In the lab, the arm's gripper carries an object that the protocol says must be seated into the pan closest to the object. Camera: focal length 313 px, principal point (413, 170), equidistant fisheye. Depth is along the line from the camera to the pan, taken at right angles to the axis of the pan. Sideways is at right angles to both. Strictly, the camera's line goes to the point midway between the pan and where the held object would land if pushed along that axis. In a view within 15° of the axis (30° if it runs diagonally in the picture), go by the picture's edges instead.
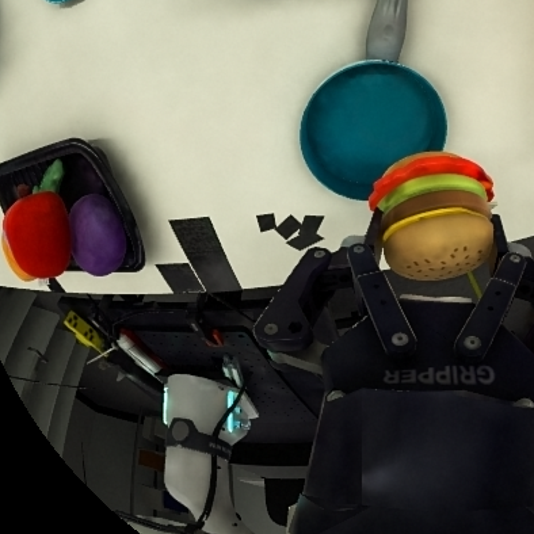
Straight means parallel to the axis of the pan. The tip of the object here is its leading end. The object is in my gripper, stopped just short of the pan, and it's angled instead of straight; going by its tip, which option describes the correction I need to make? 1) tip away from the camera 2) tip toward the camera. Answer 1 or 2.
1
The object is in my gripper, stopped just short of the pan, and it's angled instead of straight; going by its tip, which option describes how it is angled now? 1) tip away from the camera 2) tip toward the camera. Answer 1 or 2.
2
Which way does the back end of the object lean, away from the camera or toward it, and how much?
Away from the camera, 20.7 degrees.
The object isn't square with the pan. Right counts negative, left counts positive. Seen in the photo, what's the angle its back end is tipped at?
14.1°
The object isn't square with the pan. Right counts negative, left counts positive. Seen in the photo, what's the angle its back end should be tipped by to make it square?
-14.1°
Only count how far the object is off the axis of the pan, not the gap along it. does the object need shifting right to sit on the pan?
no
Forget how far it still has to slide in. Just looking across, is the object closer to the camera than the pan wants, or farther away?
farther away
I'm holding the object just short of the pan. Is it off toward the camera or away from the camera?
It's off away from the camera.
